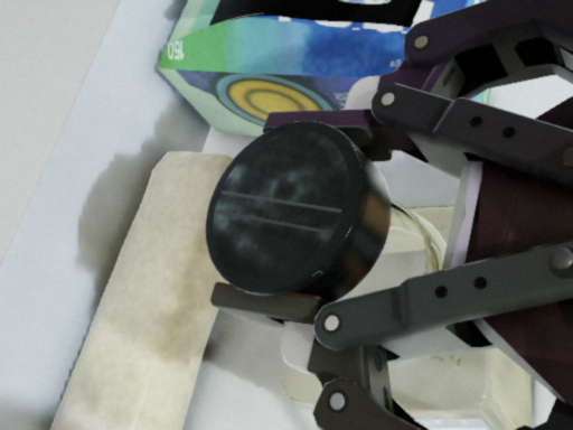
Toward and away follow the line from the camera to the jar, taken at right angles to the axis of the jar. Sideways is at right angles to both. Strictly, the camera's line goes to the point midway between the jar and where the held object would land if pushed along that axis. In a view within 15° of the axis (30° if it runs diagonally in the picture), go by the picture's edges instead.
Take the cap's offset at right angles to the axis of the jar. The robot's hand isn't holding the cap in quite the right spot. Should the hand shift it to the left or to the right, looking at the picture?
It should shift it to the right.
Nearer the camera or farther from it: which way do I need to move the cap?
Nearer the camera.
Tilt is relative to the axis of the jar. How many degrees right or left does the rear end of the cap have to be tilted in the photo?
7° right.
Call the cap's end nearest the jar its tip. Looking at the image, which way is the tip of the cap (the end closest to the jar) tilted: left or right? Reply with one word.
right
